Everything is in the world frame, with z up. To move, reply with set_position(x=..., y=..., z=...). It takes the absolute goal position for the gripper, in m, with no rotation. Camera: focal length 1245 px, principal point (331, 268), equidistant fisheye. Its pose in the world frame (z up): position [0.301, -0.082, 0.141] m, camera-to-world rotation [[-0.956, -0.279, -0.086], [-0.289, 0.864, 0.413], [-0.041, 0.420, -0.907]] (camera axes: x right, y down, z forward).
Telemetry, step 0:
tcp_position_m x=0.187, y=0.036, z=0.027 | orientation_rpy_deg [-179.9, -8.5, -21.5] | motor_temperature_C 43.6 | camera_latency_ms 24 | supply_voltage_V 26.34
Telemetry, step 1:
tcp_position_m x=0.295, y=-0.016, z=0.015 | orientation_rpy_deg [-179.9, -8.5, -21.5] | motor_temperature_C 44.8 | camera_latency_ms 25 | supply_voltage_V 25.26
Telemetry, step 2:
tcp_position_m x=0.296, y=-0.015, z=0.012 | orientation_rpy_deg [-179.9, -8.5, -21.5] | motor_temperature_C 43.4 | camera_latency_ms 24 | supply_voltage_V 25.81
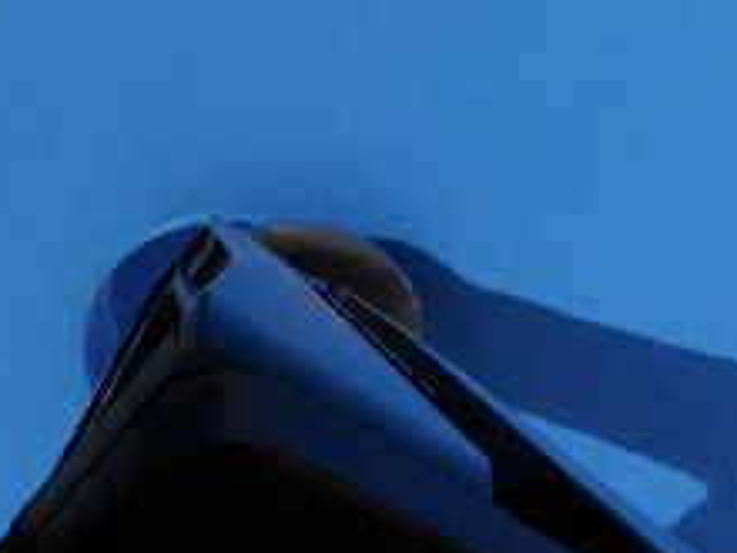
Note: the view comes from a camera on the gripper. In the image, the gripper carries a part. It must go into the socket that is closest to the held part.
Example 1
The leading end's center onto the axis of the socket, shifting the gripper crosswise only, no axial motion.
set_position(x=0.302, y=-0.003, z=0.012)

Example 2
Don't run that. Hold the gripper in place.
set_position(x=0.296, y=-0.015, z=0.012)
